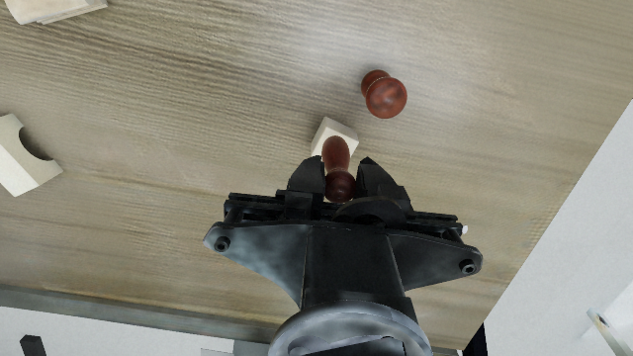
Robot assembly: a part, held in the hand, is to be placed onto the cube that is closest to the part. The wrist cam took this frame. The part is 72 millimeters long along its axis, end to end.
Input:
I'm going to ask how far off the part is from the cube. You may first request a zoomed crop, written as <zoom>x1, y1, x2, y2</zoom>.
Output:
<zoom>250, 50, 420, 220</zoom>
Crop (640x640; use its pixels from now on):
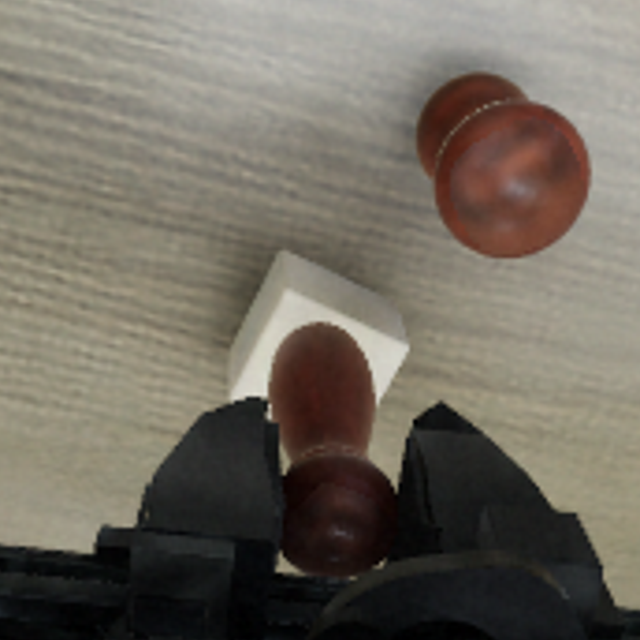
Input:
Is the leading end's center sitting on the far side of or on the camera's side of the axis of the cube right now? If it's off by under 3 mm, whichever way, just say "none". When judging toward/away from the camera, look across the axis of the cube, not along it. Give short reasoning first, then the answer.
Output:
Leading end at (318, 364), cube at (318, 375)
Gap along the axis ≈ 27.5 mm
Pushed straight on, it lands at (312, 314)
Its miss has a component of 60.9 px towards the camera
Scale that way ≈ 4.48 px/mm
Offset = 60.9 / 4.48 = 13.6 mm
Final answer: camera's side
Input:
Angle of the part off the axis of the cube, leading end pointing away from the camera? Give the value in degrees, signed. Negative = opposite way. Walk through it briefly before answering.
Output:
If it were straight, the part would be seen about 22° from end-on
It's seen about 19° from end-on
Its rear end leans 22 - 19 = 3° towards the camera, so its leading end points away from the camera
Final answer: 3
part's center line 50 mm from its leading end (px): (330, 474)
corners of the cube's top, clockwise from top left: (285, 287), (412, 347), (348, 457), (226, 402)
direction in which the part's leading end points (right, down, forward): [0.02, -0.42, 0.91]
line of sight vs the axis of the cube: 22°
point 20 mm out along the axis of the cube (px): (322, 414)
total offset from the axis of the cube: 13.6 mm
